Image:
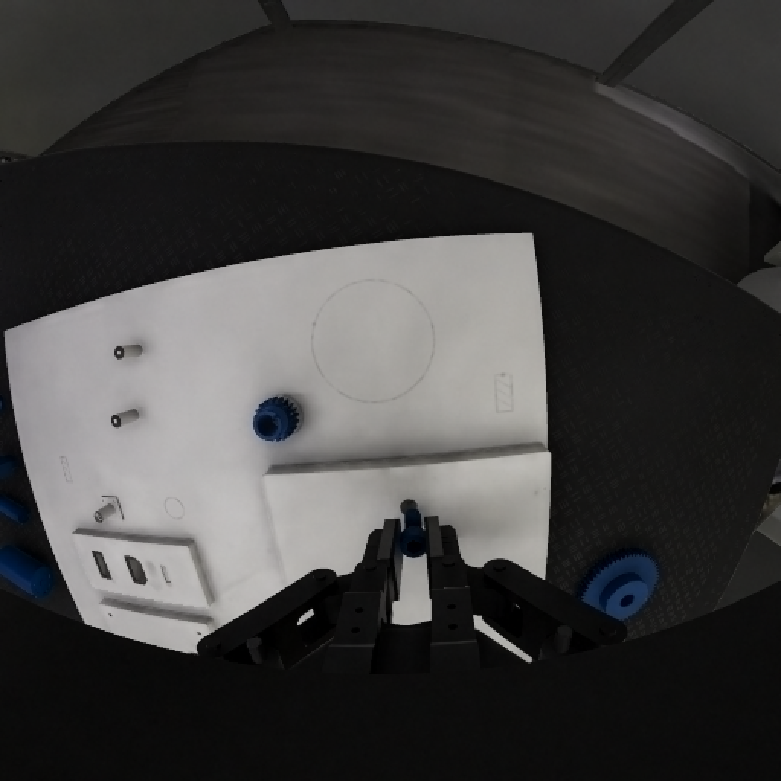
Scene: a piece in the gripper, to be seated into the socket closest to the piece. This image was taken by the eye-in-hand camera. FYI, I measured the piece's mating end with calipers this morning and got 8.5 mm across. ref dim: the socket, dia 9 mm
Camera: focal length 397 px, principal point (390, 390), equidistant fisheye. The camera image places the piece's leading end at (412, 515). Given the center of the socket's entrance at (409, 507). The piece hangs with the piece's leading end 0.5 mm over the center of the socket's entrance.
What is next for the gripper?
Tilt the piece's tail end 4 degrees to the near side, pivoting on its leading end. Shift the piece 0.0018 m left and 0.0041 m to the near side. Then slide it straight in.
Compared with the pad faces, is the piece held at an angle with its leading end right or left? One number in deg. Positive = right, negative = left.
-2
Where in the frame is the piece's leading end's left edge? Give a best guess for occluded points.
(404, 515)
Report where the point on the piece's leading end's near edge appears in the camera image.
(412, 508)
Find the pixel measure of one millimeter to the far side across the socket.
1.7
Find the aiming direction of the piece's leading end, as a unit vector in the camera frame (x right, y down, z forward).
[0.03, -0.22, 0.97]
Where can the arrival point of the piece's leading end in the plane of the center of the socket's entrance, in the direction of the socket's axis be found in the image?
(412, 514)
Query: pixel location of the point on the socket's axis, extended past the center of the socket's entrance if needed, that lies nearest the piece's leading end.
(409, 508)
